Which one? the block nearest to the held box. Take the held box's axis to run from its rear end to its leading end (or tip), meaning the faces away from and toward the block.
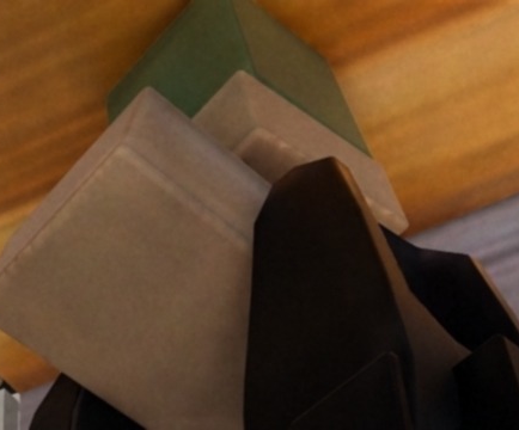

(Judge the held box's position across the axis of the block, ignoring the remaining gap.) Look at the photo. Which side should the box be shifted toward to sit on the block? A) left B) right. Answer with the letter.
B
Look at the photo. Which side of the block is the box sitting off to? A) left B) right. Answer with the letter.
A
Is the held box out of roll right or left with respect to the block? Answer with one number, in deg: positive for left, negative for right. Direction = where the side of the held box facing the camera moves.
1
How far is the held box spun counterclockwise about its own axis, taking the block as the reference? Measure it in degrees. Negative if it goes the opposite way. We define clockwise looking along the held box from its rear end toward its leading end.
1
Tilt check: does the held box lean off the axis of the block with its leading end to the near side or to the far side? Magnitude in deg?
13° to the far side
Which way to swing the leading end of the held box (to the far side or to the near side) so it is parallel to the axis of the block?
Near side
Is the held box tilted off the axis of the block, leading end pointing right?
Yes
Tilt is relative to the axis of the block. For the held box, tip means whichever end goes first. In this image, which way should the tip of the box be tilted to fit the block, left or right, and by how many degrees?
Left, 13 degrees
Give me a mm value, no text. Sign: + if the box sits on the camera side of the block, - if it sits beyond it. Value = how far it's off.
2
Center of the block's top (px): (266, 249)
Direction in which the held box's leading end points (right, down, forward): [0.10, -0.53, 0.84]
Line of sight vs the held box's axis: 38°
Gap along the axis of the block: 12 mm
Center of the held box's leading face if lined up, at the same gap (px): (284, 313)
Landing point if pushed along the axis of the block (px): (247, 243)
